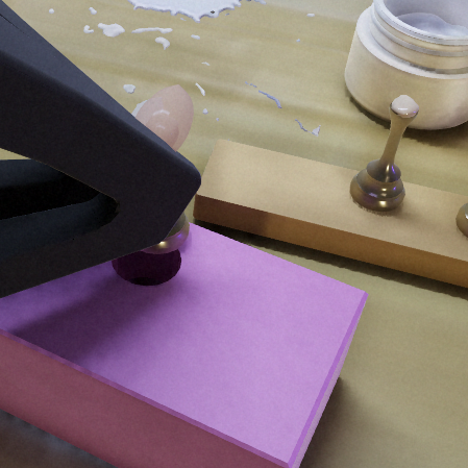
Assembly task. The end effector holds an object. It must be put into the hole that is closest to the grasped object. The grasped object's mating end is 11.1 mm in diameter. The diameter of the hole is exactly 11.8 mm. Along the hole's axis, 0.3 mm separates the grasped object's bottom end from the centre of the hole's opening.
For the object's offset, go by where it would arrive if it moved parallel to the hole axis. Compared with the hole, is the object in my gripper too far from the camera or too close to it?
It's too far from the camera.
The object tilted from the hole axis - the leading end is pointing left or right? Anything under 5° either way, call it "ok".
ok
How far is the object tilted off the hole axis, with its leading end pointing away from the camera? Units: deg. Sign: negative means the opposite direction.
1
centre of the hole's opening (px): (146, 258)
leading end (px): (156, 231)
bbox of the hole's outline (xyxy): [111, 233, 181, 285]
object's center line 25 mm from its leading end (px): (162, 118)
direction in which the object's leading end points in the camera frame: [-0.02, 0.68, 0.73]
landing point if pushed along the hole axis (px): (156, 232)
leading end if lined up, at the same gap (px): (146, 257)
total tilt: 1°
